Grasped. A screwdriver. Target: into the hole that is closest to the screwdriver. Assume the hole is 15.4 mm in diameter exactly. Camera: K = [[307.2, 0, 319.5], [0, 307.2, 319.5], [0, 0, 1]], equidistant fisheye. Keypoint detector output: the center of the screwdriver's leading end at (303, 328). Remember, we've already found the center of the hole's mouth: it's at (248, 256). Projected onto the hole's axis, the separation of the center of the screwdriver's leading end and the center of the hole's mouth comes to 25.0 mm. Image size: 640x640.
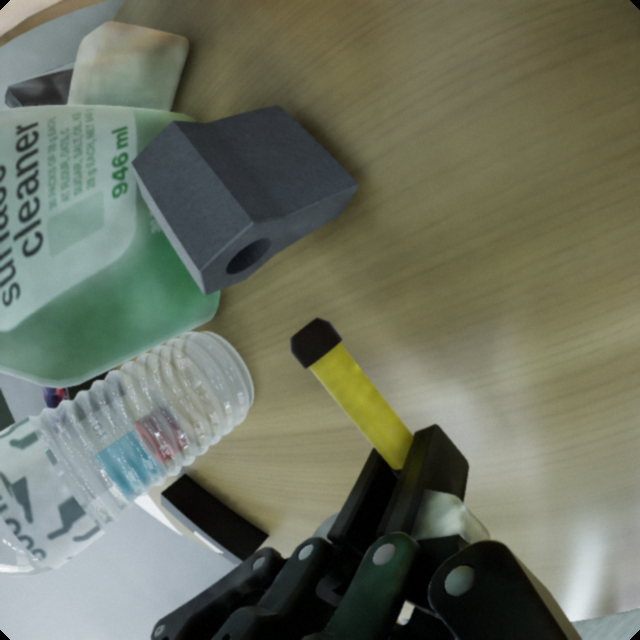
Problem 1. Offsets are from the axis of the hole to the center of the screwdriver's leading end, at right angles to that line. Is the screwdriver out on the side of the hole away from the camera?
Yes

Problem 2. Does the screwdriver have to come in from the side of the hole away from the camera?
Yes

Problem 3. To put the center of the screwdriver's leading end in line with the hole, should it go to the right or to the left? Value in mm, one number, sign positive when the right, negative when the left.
0
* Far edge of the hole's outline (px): (254, 263)
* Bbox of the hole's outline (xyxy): [225, 238, 271, 274]
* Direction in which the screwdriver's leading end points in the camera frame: [-0.62, -0.78, 0.03]
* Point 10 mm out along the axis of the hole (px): (269, 284)
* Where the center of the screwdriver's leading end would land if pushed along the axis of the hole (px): (251, 260)
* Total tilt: 0.6 degrees
